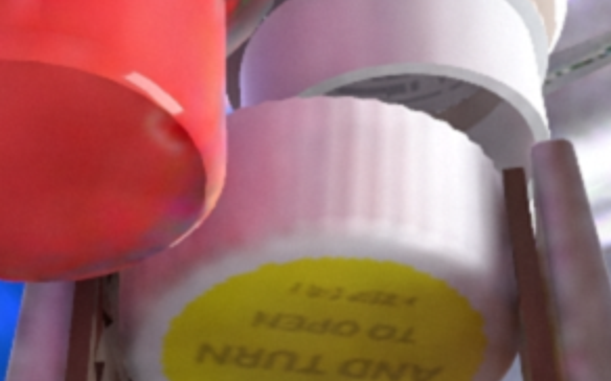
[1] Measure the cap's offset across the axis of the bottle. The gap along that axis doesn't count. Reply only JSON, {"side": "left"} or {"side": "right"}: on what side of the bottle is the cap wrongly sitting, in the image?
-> {"side": "left"}
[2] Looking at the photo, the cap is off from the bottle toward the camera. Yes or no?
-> Yes
